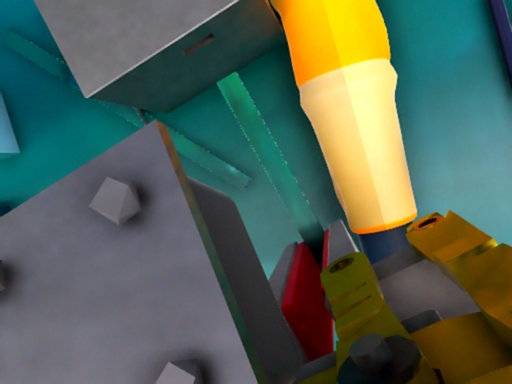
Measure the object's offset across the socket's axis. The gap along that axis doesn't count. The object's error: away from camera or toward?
Toward the camera.
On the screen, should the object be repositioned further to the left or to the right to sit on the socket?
It should be repositioned further to the left.
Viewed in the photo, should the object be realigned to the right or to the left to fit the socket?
Left
